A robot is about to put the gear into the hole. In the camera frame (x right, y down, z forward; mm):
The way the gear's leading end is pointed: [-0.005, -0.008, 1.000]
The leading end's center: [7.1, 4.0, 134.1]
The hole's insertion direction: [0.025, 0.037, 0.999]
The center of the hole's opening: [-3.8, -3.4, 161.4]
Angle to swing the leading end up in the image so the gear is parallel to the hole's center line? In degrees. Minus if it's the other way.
-3
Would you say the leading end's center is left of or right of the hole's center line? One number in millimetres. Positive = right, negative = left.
11.5
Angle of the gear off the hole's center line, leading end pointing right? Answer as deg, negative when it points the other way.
-2
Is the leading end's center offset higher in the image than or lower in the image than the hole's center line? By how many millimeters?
Lower, 8.4 mm
